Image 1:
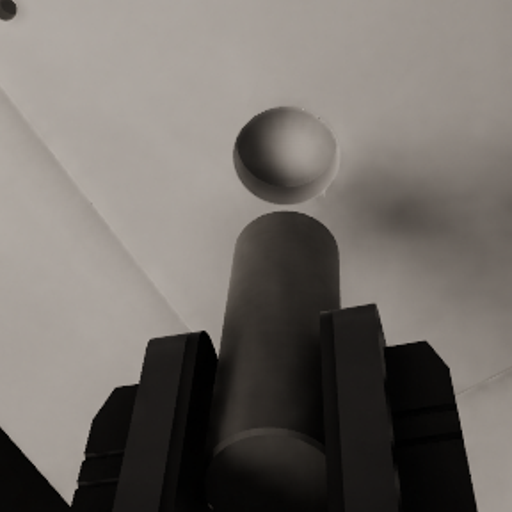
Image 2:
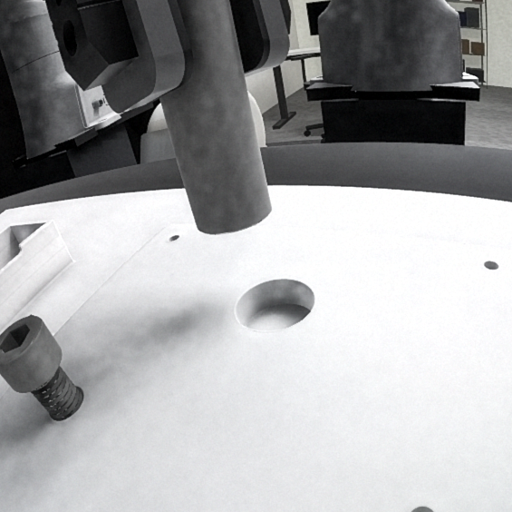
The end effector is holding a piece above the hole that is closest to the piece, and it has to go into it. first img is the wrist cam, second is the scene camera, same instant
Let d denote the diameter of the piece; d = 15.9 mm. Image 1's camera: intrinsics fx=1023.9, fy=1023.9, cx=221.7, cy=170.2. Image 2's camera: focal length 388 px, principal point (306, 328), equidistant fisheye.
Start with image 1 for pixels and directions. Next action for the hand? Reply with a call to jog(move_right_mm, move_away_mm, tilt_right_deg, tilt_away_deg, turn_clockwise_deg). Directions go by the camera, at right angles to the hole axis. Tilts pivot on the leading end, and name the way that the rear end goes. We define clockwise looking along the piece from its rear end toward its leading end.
jog(-0.3, -9.1, 1, -4, 0)
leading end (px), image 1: (286, 255)
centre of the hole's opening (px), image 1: (286, 157)
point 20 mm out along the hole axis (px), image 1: (285, 207)
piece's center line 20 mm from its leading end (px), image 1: (281, 331)
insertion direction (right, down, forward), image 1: [0.07, -0.38, 0.92]
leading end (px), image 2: (234, 218)
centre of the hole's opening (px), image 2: (274, 302)
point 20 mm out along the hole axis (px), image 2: (255, 219)
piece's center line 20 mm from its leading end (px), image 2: (211, 124)
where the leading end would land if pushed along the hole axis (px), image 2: (252, 285)
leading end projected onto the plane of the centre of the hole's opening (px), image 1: (287, 207)
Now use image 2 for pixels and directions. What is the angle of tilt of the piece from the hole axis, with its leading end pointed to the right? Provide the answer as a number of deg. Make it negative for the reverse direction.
0.4
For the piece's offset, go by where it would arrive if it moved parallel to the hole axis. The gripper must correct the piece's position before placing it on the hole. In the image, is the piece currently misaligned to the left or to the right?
To the left
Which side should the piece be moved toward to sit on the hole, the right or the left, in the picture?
right
